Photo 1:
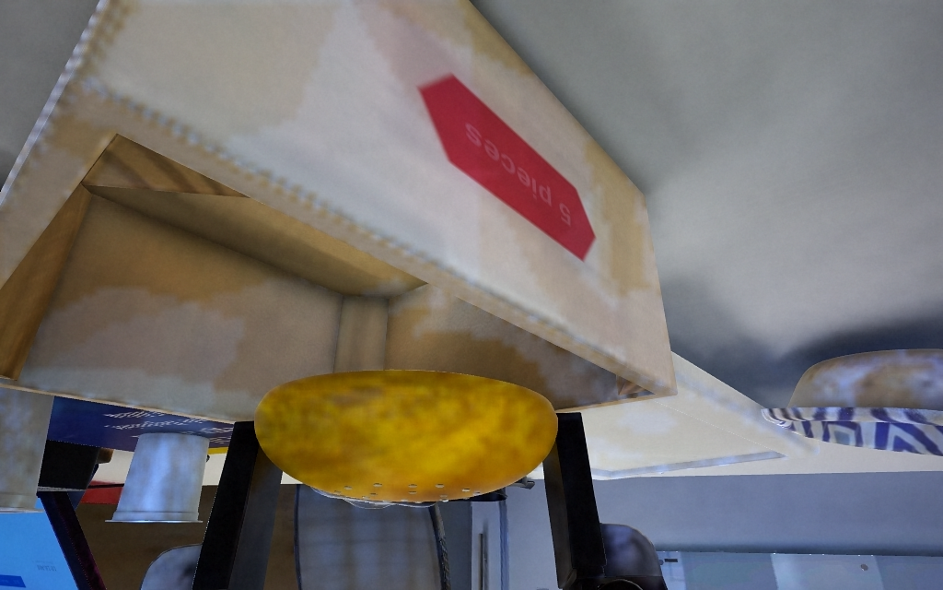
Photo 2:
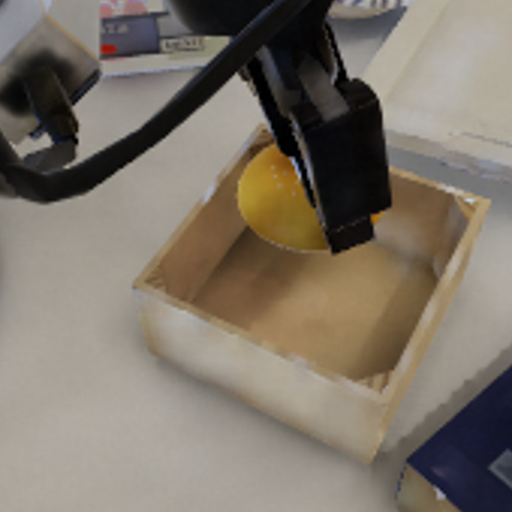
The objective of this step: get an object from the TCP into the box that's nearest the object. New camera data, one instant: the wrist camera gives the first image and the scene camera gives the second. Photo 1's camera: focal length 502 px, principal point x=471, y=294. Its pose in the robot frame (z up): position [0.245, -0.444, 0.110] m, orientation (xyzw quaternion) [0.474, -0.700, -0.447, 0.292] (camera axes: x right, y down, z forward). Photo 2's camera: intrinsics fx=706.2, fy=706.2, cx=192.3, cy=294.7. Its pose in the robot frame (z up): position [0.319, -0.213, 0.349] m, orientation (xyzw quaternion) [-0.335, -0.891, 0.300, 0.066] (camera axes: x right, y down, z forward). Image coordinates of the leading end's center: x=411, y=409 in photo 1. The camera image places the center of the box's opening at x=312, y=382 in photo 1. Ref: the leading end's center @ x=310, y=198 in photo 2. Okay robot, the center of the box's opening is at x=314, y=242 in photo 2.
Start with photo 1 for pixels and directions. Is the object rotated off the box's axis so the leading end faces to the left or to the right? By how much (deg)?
1° left
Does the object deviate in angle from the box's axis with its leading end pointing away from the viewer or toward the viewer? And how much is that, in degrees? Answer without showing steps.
1° away
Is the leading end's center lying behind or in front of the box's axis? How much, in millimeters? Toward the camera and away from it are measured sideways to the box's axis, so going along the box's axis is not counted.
2.8 mm behind
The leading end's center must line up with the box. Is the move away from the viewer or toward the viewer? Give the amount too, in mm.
2.8 mm toward
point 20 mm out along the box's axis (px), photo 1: x=299, y=467
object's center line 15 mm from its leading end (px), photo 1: x=408, y=470
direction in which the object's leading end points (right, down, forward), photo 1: [0.00, -0.90, 0.44]
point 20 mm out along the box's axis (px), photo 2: x=316, y=215
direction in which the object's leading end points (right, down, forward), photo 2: [0.10, 0.59, 0.80]
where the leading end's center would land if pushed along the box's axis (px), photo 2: x=310, y=204
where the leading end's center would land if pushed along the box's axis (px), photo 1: x=412, y=392
